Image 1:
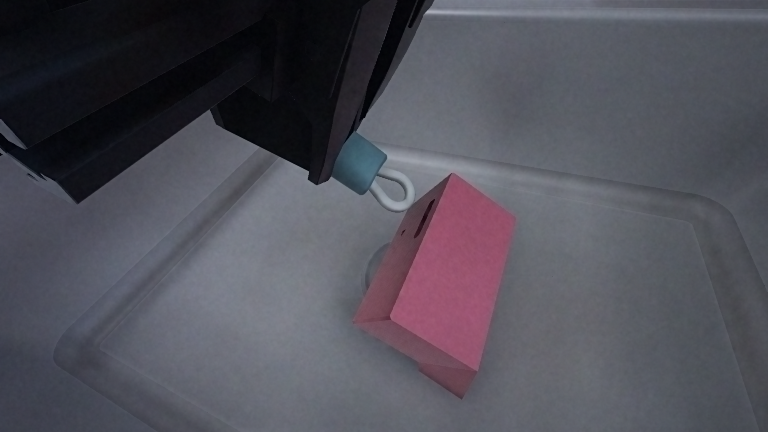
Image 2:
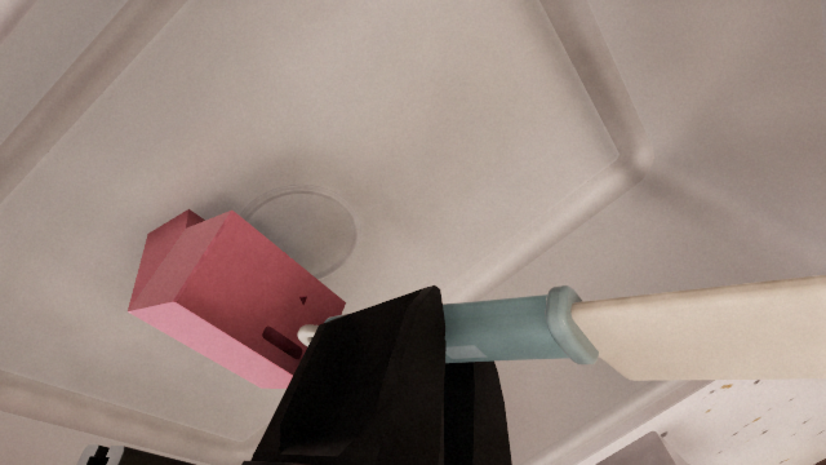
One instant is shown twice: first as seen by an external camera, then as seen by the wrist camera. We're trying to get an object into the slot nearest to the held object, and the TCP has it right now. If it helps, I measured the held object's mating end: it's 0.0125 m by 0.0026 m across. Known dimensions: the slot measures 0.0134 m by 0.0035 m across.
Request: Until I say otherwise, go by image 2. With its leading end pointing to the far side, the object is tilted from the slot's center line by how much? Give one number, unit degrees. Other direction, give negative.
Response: 1
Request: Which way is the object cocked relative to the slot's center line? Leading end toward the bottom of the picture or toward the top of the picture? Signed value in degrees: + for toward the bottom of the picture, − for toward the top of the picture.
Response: -1
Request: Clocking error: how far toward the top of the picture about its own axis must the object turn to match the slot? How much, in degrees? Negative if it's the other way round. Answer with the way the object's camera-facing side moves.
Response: 1
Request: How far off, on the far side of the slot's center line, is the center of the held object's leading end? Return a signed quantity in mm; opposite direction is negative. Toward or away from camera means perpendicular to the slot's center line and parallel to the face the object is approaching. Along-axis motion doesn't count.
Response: 4.0
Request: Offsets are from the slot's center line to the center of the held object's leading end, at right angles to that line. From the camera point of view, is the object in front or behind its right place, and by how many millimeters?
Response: Behind, 4.0 mm
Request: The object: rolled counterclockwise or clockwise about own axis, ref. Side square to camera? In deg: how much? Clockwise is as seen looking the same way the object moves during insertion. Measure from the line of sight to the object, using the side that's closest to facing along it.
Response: 31° clockwise
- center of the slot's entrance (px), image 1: [424, 218]
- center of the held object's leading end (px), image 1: [412, 203]
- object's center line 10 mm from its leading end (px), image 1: [383, 183]
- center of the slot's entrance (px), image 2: [283, 343]
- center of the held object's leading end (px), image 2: [306, 341]
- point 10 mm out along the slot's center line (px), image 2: [308, 341]
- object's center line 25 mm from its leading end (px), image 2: [376, 336]
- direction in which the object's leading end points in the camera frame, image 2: [-0.78, 0.18, 0.60]
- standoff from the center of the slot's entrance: 4.2 mm
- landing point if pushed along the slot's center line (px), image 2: [295, 342]
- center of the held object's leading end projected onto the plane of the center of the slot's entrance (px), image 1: [424, 211]
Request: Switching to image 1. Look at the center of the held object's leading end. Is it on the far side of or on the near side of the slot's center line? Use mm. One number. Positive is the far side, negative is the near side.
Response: 3.6
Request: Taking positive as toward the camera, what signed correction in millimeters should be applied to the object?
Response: +3.6 mm
